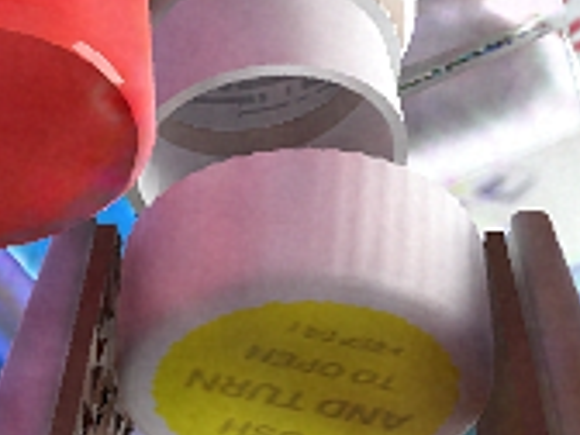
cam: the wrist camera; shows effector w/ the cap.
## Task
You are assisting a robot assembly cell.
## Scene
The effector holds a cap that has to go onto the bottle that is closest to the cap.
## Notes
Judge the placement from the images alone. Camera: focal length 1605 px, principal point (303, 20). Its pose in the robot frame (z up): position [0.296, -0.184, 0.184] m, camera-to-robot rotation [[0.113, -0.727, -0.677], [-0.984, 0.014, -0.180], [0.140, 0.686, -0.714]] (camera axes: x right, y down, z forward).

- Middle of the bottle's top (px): (267, 166)
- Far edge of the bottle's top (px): (282, 253)
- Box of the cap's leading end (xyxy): [122, 147, 484, 371]
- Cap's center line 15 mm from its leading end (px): (305, 392)
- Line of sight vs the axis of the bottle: 49°
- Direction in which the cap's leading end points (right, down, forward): [-0.01, -0.69, 0.72]
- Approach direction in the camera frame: [-0.14, -0.69, 0.71]
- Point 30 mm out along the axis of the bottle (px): (306, 404)
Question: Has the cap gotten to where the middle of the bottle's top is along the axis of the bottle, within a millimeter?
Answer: No
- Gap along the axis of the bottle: 12.3 mm
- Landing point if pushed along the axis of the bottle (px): (288, 178)
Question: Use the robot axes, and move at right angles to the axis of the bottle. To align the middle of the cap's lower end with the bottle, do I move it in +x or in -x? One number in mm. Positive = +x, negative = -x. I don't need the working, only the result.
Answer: +2.1
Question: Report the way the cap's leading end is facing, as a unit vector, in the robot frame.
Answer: [0.02, -0.13, -0.99]
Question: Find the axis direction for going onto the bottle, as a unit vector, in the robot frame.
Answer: [0.00, 0.00, -1.00]
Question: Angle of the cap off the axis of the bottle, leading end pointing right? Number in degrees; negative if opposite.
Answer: +7
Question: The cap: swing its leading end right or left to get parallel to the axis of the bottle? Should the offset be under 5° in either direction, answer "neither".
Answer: Left
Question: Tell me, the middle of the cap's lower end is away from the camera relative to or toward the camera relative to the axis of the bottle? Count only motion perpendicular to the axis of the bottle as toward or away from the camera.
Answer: Away
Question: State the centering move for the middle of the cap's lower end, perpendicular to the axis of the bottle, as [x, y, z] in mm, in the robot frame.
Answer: [2.1, 2.5, 0.0]
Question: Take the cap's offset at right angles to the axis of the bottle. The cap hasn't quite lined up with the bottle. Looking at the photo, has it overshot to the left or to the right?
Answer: It has overshot to the right.
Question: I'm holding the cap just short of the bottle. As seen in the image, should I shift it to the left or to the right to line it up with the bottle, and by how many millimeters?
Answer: To the left, 2.0 mm
